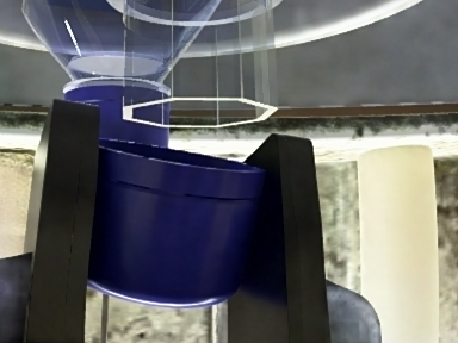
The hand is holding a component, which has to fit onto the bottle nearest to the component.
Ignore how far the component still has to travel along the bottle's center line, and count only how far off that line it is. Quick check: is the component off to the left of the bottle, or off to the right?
It's off to the left.
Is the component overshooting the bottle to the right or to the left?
left
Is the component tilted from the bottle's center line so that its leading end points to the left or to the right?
right
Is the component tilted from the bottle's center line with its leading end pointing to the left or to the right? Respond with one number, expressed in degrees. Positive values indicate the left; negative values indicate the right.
-10
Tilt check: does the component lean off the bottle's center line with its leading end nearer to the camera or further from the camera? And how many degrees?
11° nearer
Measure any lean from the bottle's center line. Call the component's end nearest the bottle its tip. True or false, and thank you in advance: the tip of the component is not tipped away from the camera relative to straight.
True
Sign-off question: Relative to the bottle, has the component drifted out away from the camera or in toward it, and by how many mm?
Out away from the camera, 3.5 mm
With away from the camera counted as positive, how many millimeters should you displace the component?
-3.5 mm
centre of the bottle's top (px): [197, 114]
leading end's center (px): [172, 154]
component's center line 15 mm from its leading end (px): [155, 240]
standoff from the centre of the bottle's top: 6.2 mm
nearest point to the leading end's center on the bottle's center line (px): [198, 151]
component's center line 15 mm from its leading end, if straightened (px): [171, 244]
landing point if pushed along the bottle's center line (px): [172, 118]
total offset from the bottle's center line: 5.5 mm
